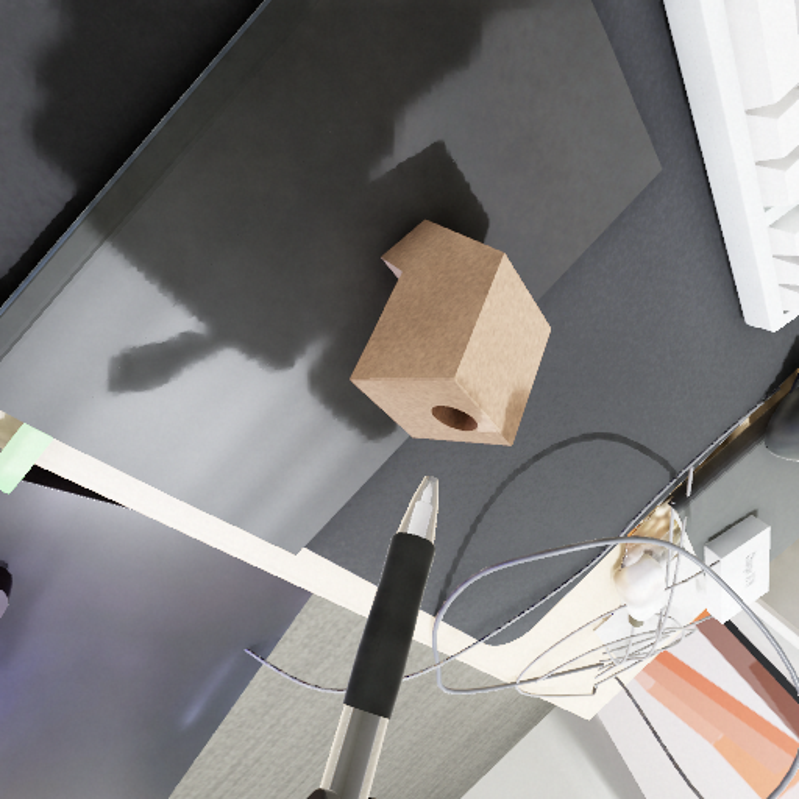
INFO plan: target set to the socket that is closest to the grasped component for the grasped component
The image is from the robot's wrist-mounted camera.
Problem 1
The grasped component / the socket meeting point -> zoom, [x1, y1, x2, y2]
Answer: [310, 350, 640, 680]
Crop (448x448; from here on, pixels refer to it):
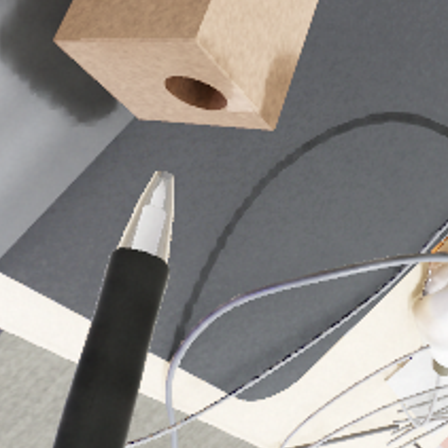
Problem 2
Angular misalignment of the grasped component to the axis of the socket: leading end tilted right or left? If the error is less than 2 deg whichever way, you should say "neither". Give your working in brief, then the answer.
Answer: Leading end at (164, 174)
30 mm back along its center line: (121, 330)
If it were straight, that would be at (105, 327)
The difference has a component of 15.8 px right
At about 5.78 px/mm, that's 15.8 / 5.78 = 2.7 mm
Its back end leans asin(2.7 / 30) = 5° that way, so its leading end points left
=> Left
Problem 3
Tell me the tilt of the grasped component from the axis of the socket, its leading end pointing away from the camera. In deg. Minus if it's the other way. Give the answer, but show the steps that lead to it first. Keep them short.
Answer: If it were straight, the grasped component would be seen about 73° from end-on
It's seen about 68° from end-on
Its back end leans 73 - 68 = 5° towards the camera, so its leading end points away from the camera
=> 5
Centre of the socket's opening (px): (195, 93)
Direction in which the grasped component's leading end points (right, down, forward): [0.28, -0.83, 0.49]
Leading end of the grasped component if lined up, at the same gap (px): (163, 174)
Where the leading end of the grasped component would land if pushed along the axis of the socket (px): (196, 93)
